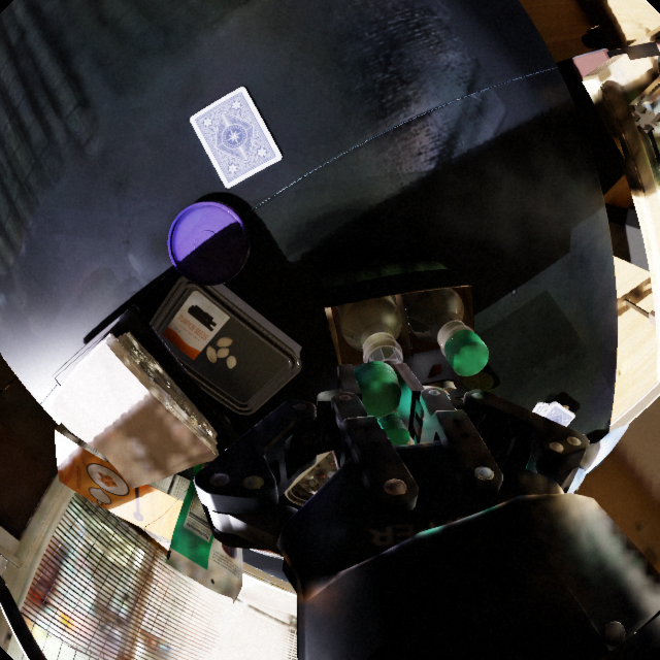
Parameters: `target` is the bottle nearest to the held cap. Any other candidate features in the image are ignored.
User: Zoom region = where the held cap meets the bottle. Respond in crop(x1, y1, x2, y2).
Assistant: crop(270, 290, 410, 430)
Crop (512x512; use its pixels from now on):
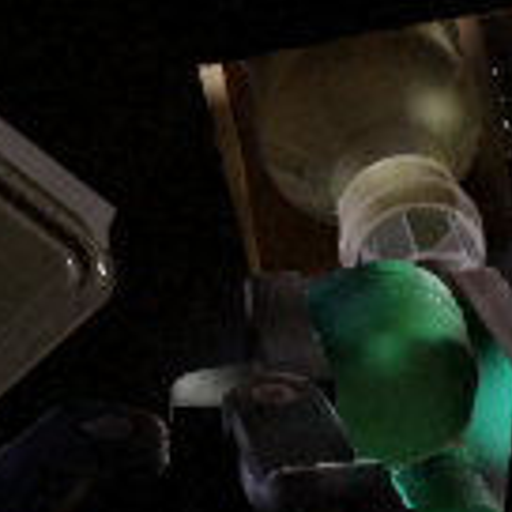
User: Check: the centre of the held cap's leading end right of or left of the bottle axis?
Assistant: left
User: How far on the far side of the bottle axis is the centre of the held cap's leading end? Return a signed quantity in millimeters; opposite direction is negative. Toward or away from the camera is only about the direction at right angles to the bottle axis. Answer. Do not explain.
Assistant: -8.6
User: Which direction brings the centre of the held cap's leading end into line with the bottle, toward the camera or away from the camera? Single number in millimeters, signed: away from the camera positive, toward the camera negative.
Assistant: +8.6
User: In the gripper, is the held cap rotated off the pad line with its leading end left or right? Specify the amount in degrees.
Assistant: 0°
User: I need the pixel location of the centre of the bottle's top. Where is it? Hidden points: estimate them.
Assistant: (432, 302)
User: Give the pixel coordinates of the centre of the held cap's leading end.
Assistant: (373, 329)
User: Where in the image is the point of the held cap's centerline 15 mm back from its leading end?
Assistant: (391, 394)
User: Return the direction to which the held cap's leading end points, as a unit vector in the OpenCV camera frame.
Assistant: [-0.06, -0.47, 0.88]
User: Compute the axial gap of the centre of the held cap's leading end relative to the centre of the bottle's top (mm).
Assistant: 13.8 mm
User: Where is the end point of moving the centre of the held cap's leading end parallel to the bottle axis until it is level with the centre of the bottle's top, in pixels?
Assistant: (361, 278)
